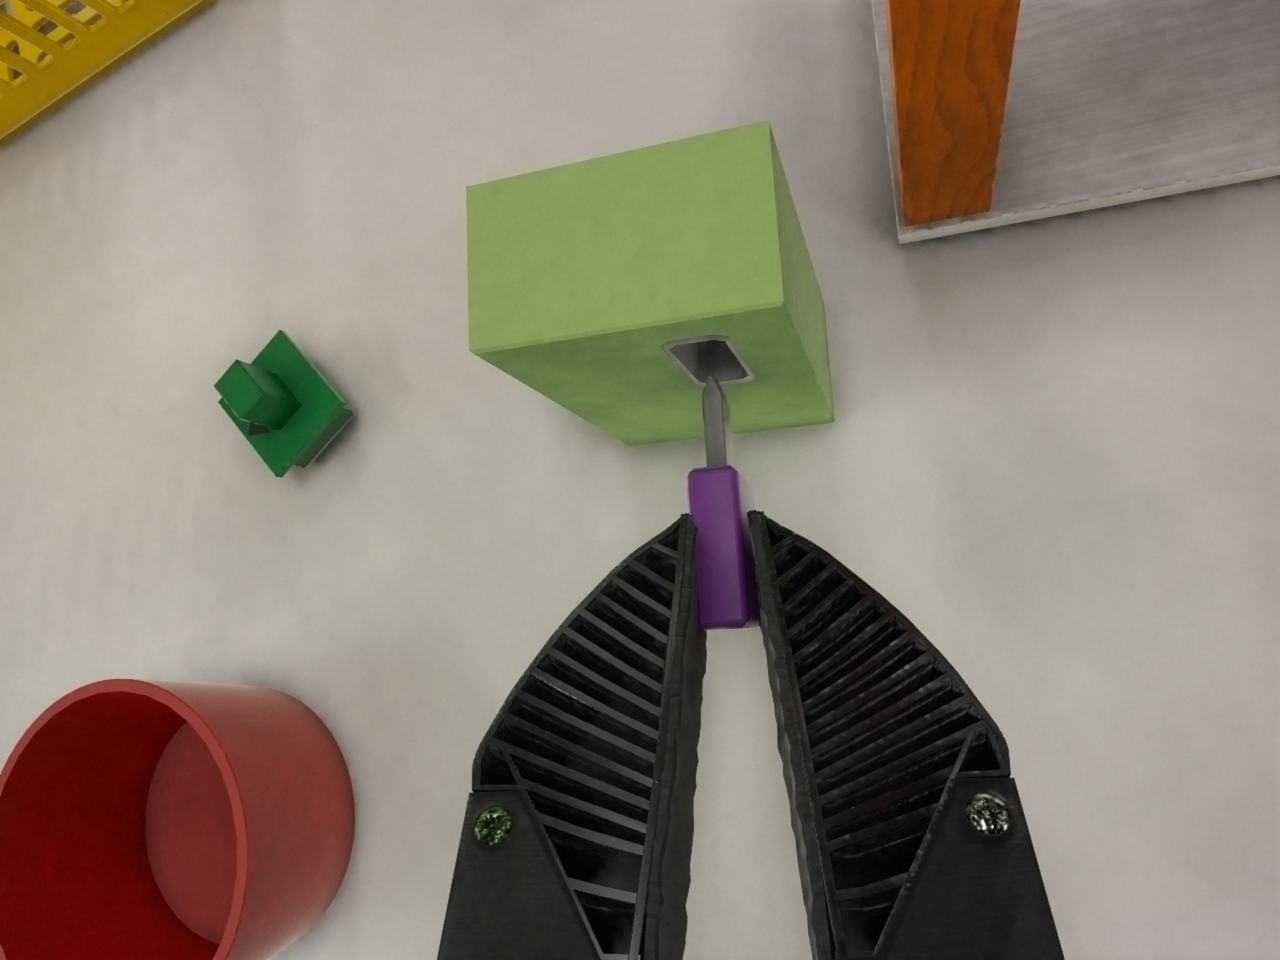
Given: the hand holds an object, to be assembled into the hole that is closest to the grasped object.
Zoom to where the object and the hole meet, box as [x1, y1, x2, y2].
[490, 300, 890, 700]
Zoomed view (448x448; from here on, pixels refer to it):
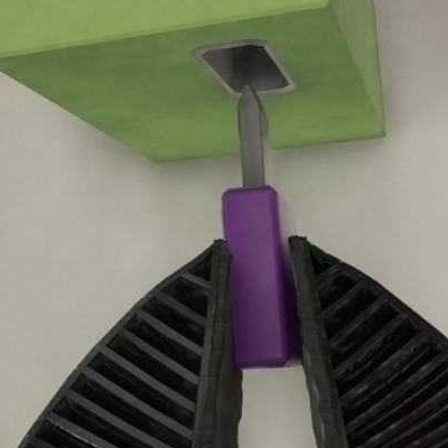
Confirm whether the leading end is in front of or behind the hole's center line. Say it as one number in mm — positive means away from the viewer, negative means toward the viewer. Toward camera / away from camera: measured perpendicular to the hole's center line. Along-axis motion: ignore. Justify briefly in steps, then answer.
Leading end at (251, 89), hole at (247, 70)
Gap along the axis ≈ 1.6 mm
Pushed straight in, it lands at (250, 80)
Its miss has a component of 10.1 px away from the viewer
Scale that way ≈ 1.82 px/mm
Offset = 10.1 / 1.82 = 5.5 mm
Answer: +5.5
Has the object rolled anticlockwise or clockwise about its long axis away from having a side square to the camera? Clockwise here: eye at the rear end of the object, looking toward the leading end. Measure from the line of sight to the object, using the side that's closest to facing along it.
anticlockwise
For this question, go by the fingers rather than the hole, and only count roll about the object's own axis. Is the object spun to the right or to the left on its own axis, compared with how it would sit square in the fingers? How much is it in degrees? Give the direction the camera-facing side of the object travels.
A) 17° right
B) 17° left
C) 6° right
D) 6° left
D
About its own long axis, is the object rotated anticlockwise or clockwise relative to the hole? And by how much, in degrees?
clockwise, 3°
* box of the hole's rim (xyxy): [197, 42, 292, 94]
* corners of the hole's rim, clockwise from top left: (197, 52), (260, 42), (292, 87), (236, 94)
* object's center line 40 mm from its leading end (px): (269, 335)
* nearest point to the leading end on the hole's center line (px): (248, 80)
